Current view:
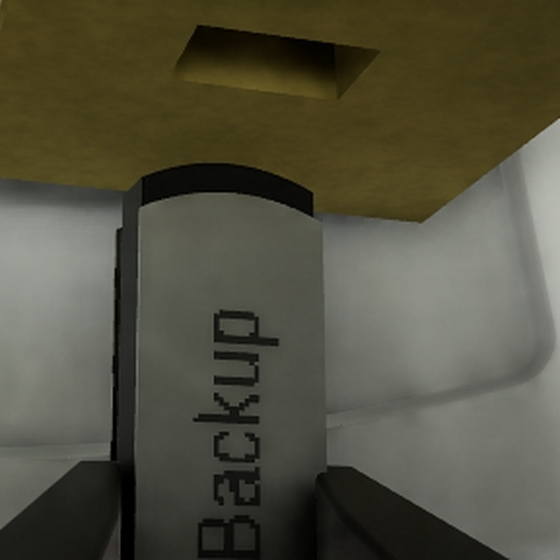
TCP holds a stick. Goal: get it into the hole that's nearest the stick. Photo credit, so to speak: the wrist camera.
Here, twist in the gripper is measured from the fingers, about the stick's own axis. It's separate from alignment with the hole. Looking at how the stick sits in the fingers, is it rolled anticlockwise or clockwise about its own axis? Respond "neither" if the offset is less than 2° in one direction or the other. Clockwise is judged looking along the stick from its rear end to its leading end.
Clockwise
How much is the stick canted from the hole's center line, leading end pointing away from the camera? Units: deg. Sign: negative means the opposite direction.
-8
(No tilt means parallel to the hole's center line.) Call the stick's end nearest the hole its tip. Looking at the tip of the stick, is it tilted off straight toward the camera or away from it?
Toward
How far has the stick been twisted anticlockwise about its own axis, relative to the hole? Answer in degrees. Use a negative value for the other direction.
-1
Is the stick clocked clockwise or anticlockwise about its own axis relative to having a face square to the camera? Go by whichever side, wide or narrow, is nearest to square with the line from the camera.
Clockwise
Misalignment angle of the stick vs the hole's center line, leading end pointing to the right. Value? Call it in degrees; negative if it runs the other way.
2
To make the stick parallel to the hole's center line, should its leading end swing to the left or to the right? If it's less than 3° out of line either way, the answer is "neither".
neither
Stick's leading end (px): [216, 173]
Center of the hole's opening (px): [272, 64]
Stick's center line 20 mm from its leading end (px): [216, 368]
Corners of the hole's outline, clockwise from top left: [198, 24], [382, 50], [337, 100], [167, 78]
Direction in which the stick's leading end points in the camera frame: [0.03, -0.98, 0.20]
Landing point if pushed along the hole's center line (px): [214, 67]
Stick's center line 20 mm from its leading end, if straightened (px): [221, 362]
